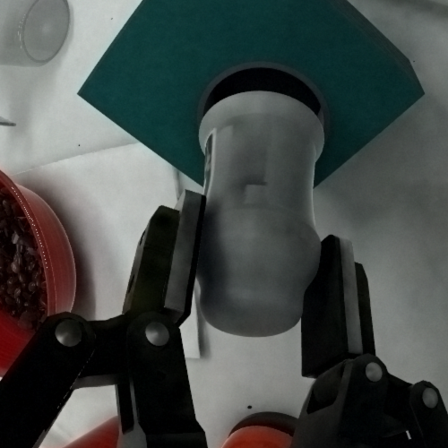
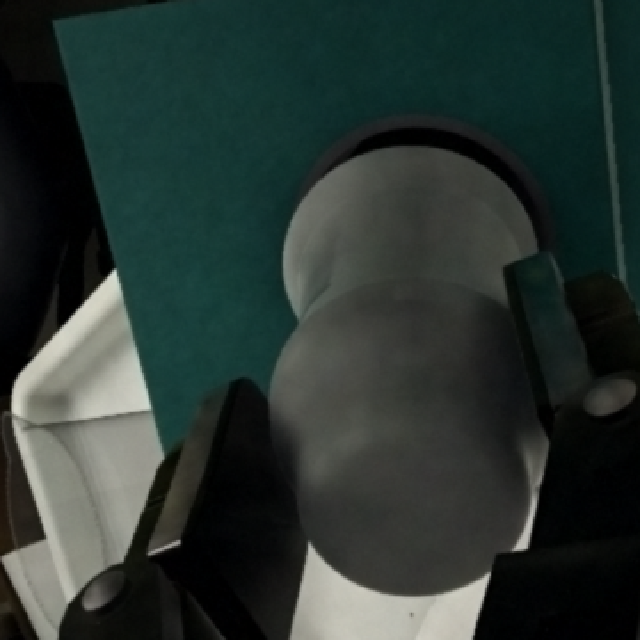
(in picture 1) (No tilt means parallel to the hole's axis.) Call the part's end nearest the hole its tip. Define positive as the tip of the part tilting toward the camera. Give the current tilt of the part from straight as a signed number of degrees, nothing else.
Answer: 13
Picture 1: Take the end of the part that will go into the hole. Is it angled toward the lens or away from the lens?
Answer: Toward the lens
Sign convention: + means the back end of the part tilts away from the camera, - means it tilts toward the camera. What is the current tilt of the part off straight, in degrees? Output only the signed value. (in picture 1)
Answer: +13
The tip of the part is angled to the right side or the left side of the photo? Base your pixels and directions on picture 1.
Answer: It is angled to the left side.
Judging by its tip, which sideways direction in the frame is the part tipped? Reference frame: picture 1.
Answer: Left
